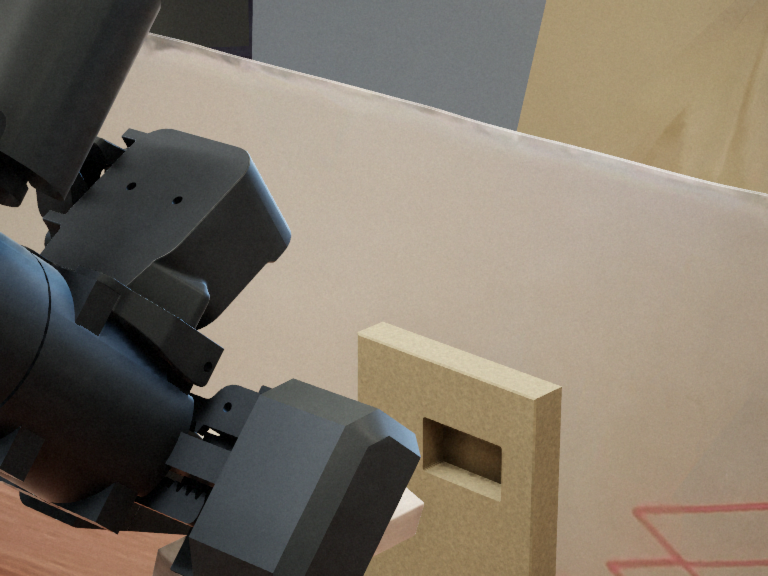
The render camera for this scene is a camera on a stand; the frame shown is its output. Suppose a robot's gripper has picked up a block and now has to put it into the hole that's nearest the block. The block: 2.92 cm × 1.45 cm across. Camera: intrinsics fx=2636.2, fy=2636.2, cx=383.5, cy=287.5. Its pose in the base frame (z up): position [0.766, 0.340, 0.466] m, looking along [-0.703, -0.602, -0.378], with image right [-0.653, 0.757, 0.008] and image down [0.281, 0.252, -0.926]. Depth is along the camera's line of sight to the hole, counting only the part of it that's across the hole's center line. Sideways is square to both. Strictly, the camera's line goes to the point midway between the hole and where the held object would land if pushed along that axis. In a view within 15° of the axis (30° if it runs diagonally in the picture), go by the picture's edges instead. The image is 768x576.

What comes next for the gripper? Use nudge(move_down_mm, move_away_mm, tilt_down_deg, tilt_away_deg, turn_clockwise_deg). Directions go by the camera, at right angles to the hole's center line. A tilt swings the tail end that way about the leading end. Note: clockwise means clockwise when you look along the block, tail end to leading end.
nudge(0.2, -0.1, 0, -2, -19)

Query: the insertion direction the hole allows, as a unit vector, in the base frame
[-1.00, 0.03, 0.00]

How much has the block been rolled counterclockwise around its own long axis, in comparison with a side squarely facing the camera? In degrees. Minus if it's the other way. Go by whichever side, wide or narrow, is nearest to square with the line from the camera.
34

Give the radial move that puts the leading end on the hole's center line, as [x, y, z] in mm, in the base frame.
[0.0, 0.2, -0.1]
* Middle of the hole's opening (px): (461,459)
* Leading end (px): (390,492)
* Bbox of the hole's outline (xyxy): [422, 416, 502, 502]
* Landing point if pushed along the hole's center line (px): (461,458)
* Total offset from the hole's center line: 0.2 mm
